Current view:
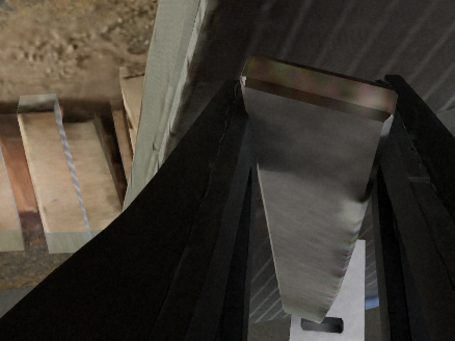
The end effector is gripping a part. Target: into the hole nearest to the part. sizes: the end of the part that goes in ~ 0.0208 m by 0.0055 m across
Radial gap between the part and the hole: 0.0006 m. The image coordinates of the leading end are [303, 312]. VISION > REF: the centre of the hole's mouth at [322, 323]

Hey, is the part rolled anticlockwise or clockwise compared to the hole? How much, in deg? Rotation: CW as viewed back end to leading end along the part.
11.5° clockwise
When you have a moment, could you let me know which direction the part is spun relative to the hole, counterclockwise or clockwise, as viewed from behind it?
Clockwise
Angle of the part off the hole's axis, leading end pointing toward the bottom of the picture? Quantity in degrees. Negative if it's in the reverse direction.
-3.5
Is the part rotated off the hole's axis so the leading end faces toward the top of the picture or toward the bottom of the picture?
Up
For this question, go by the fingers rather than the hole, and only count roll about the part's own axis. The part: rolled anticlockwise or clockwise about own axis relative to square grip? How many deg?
15.9° clockwise
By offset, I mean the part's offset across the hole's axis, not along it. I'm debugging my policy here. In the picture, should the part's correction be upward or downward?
Downward
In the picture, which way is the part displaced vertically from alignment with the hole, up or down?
Up
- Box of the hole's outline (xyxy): [300, 314, 343, 333]
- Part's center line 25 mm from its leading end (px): [303, 307]
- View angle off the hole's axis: 7.9°
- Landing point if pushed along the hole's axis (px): [303, 313]
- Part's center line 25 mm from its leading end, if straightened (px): [302, 303]
